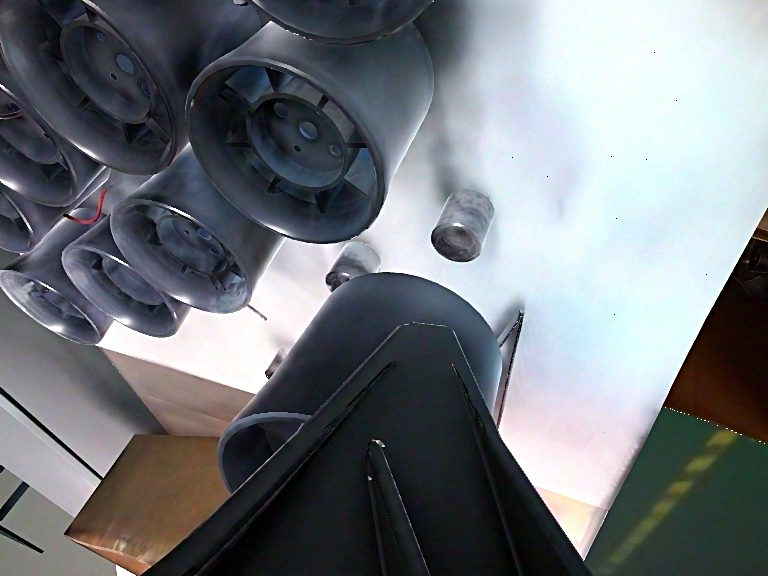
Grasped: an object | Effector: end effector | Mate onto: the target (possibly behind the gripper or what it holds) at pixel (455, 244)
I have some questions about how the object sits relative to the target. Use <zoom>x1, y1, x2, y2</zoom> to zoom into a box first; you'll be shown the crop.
<zoom>170, 180, 500, 510</zoom>
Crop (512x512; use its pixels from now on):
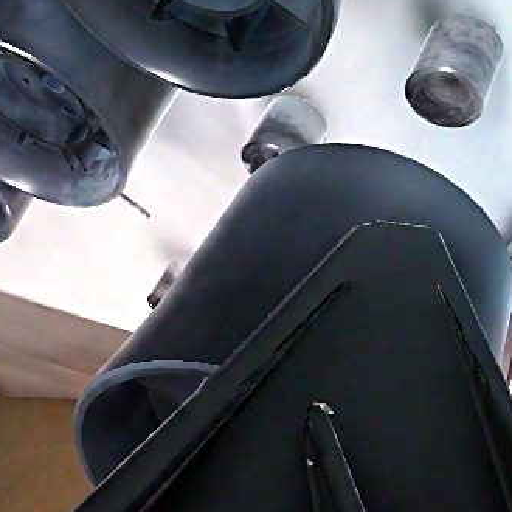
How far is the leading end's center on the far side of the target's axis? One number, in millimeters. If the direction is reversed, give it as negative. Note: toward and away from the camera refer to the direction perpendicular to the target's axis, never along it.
-4.7
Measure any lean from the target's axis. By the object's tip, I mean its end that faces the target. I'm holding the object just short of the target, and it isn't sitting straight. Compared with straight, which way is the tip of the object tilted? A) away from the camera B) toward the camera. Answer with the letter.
A
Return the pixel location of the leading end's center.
(367, 263)
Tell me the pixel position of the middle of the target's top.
(442, 99)
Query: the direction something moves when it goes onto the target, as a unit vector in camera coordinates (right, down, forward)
[0.36, -0.71, 0.61]
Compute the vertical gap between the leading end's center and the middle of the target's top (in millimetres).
49.4 mm
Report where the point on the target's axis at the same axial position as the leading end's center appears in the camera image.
(367, 278)
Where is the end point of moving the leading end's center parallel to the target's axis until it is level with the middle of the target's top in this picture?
(444, 83)
